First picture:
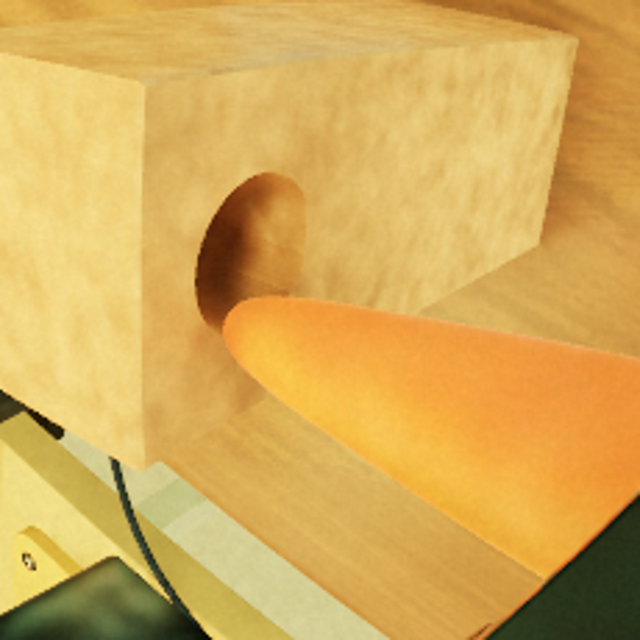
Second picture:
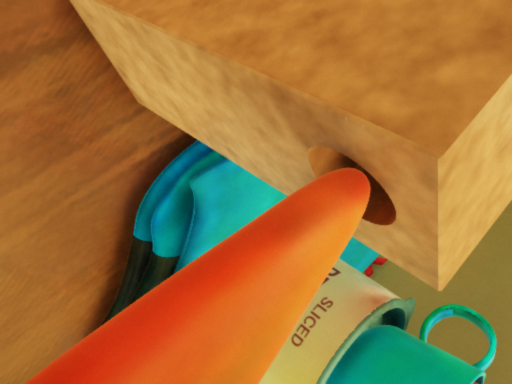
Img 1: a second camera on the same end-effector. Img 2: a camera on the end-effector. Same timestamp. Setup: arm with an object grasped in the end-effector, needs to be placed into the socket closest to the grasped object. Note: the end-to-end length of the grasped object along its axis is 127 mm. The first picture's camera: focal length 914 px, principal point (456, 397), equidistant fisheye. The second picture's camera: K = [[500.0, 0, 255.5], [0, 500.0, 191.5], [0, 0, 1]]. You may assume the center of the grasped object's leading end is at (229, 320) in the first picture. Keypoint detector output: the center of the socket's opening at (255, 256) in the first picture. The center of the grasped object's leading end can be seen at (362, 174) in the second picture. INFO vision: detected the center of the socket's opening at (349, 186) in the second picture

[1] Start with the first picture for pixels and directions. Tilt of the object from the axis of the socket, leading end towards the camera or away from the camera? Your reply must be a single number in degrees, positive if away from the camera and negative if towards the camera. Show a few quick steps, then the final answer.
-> If it were straight, the object would be seen about 54° from end-on
It's seen about 57° from end-on
Its tail end leans 57 - 54 = 3° away from the camera, so its leading end points towards the camera
Final answer: -3

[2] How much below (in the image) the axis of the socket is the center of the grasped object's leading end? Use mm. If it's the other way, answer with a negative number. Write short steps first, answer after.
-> Leading end at (229, 320), socket at (255, 256)
Gap along the axis ≈ 0.0 mm
Pushed straight in, it lands at (229, 320)
Its miss has a component of 69.0 px down in the image
Scale that way ≈ 9.22 px/mm
Offset = 69.0 / 9.22 = 7.5 mm
Final answer: +7.5

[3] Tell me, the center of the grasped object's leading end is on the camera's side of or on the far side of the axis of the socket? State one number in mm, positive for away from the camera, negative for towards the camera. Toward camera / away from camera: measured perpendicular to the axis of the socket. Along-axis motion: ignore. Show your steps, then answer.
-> The first picture: leading end at (229, 320), socket at (255, 256)
The second picture: leading end at (362, 174), socket at (349, 186)
Let g be the gap along the axis, d the offset away from the first picture's camera, and s the offset downward in the first picture
s ≈ 7.5 mm
In the first picture it looks -0.2 mm out along the axis: 0.81 g + 0.59 d - 0.03 s = -0.2
In the second picture it looks 0.3 mm across the axis (right is positive): -1.0 d + 0.03 s = 0.3
Solving: g = 0.1 mm, d = -0.1 mm
Final answer: -0.1
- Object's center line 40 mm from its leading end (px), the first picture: (570, 461)
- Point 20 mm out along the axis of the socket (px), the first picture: (410, 313)
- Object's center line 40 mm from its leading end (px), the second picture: (174, 364)
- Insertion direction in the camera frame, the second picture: [0.67, -0.70, 0.25]
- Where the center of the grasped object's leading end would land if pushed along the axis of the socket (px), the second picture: (362, 174)
